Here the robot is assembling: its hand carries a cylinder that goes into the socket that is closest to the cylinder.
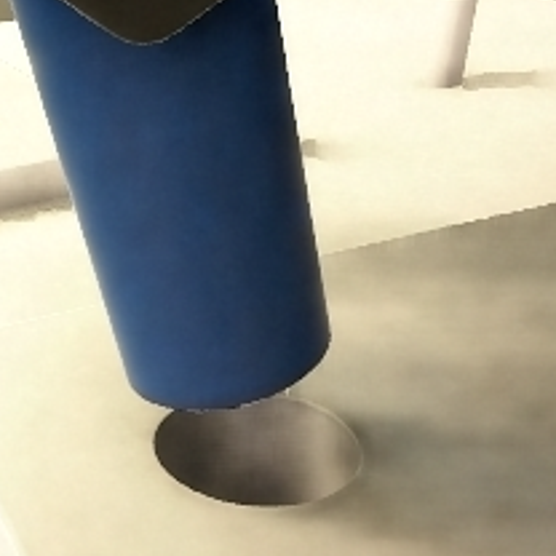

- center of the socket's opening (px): [254, 443]
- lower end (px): [225, 354]
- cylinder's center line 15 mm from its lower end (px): [185, 185]
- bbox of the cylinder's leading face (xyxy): [128, 301, 332, 415]
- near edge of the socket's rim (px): [251, 504]
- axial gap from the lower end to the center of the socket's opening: 9.0 mm
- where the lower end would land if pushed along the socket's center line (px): [219, 445]
